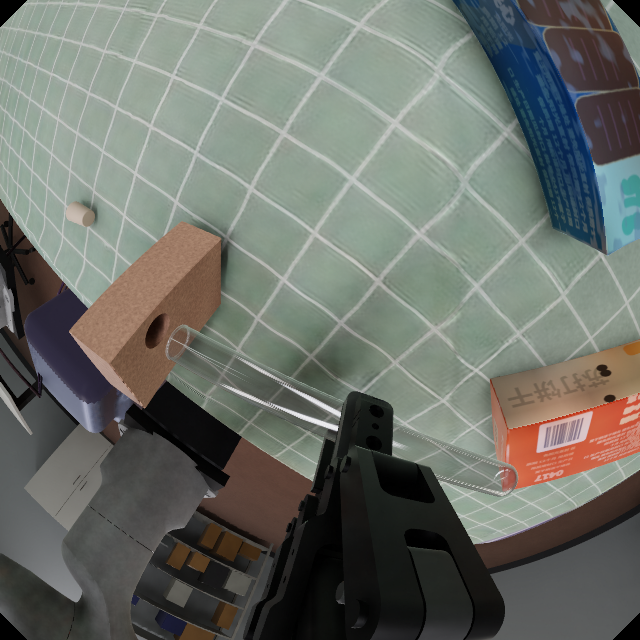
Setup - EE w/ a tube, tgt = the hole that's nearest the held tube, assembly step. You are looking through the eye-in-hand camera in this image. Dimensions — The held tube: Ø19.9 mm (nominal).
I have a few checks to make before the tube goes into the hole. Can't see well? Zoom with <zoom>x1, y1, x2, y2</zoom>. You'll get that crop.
<zoom>110, 260, 310, 460</zoom>
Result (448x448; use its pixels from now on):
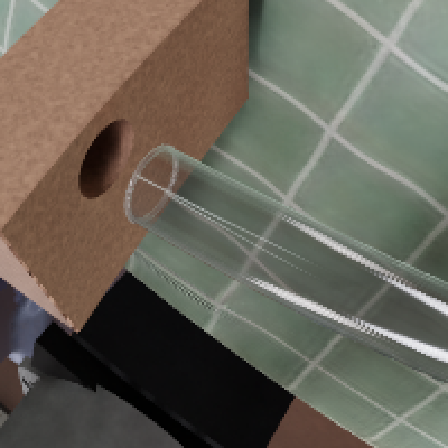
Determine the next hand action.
Tilt the tube's back end 3.8 degrees away from the viewer, pivoting on its leading end. Shift the tube 2 mm toward the viewer. Then slide it straight in.
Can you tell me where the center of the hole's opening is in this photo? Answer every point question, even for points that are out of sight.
(106, 159)
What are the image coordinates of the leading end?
(150, 183)
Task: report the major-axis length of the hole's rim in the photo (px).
87
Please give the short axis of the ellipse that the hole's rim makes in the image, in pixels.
40
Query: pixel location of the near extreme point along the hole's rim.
(88, 148)
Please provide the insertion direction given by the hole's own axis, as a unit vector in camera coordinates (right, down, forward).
[-0.90, -0.44, 0.02]
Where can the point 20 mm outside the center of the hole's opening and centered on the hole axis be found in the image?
(174, 199)
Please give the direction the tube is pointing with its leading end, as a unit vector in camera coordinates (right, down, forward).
[-0.91, -0.40, 0.08]
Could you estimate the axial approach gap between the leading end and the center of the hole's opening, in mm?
12
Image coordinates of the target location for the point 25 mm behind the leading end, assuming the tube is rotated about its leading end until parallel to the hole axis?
(240, 235)
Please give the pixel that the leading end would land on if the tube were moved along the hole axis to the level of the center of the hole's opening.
(110, 159)
